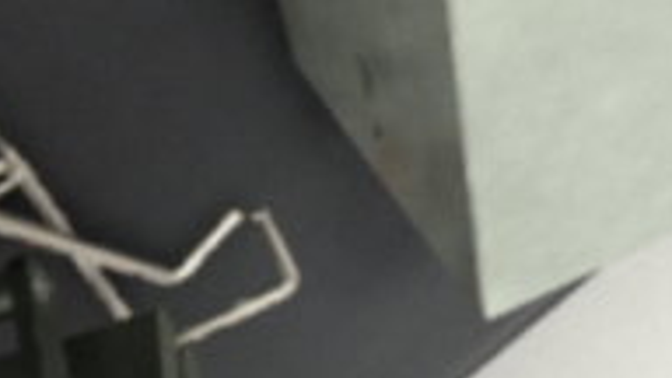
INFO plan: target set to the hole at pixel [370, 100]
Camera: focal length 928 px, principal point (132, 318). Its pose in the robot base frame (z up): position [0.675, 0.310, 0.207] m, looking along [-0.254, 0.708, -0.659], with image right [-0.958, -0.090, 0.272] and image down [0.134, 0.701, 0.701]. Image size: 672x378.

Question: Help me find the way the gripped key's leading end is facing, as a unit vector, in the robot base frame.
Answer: [-0.86, -0.51, 0.06]

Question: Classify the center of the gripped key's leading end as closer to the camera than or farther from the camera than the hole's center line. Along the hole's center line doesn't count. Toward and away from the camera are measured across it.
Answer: Closer

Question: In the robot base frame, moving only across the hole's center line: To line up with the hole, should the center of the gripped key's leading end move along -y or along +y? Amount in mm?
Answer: 3 mm +y

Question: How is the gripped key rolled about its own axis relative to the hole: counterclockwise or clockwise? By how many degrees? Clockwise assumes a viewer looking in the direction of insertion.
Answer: 9° counterclockwise

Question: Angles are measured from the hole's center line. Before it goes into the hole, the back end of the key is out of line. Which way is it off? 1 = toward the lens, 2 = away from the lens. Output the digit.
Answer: 2

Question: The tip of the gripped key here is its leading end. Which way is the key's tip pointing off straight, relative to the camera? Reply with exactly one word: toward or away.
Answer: toward

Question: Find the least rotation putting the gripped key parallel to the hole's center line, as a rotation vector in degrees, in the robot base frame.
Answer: [2, -3, -4]

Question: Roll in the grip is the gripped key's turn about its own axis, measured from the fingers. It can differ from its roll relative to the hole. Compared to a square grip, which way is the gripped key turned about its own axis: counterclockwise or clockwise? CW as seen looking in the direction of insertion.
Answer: Counterclockwise

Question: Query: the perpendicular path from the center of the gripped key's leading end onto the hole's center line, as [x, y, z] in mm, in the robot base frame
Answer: [-1.4, 2.9, -23.2]

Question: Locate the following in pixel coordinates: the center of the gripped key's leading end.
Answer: (284, 246)

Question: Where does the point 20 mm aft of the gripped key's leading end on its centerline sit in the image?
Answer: (163, 305)

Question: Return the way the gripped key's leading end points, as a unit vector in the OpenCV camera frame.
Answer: [0.88, -0.43, -0.18]

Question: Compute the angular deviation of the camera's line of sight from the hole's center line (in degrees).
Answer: 77

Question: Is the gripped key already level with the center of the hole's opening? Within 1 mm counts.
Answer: No

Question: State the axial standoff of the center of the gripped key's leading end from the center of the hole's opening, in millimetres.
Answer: 24

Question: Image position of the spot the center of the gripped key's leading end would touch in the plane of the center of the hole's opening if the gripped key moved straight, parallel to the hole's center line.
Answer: (438, 172)
